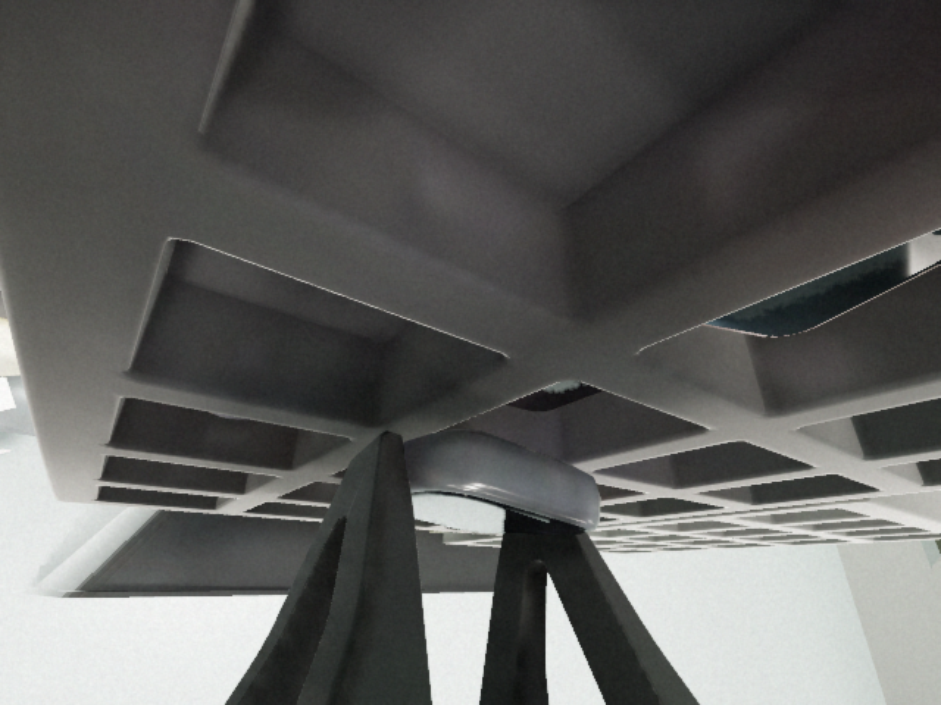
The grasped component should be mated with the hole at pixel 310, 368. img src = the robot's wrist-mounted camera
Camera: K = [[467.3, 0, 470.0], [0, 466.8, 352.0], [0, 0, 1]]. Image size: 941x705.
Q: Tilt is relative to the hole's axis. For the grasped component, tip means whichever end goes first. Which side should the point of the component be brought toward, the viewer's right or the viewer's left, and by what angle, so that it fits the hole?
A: The viewer's left, 9°

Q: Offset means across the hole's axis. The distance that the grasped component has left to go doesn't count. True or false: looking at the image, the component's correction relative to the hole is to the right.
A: False

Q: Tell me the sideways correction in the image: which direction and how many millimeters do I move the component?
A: Left, 34.7 mm

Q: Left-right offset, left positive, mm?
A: -34.7 mm
